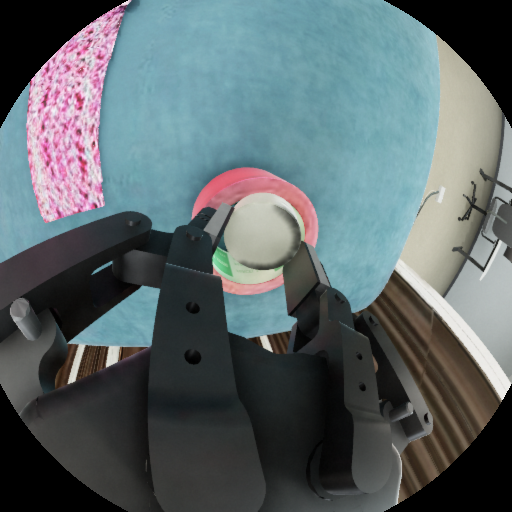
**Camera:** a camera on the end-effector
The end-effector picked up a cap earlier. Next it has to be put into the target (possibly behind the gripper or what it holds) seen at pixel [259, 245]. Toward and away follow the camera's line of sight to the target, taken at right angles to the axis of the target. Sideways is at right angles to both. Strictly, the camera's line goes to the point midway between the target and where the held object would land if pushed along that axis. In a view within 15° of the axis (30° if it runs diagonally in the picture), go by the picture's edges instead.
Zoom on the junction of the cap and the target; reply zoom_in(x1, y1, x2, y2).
zoom_in(70, 30, 350, 310)
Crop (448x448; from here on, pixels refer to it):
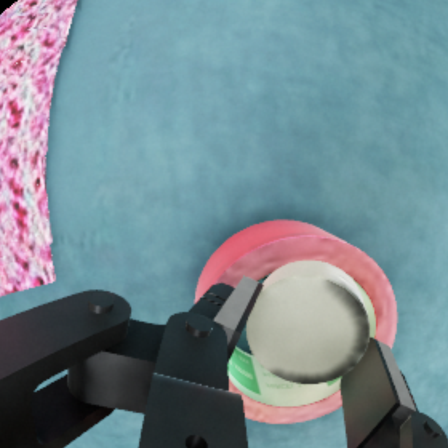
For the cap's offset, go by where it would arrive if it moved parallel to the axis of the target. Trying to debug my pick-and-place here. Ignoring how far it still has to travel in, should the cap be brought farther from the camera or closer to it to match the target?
Farther
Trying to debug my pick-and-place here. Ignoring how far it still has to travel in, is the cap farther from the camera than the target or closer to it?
Closer
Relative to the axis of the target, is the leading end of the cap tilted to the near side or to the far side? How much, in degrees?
9 degrees to the far side
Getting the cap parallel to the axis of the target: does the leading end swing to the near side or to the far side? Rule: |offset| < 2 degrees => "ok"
Near side
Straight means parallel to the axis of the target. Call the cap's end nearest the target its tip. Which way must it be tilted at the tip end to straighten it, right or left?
left
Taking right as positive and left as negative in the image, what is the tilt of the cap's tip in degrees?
16°
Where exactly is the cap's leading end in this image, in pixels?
[309, 312]
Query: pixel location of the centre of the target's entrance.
[302, 344]
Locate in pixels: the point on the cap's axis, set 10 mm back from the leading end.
[308, 324]
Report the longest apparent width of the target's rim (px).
163
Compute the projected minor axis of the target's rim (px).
136
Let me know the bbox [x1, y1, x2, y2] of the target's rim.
[219, 264, 376, 407]
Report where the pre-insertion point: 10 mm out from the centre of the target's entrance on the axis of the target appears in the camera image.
[309, 356]
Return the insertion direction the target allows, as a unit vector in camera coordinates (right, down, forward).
[-0.26, -0.54, 0.80]
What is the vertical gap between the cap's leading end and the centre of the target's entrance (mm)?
17.8
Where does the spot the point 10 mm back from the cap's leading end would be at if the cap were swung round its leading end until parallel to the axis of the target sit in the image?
[317, 323]
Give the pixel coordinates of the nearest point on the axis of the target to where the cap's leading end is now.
[314, 366]
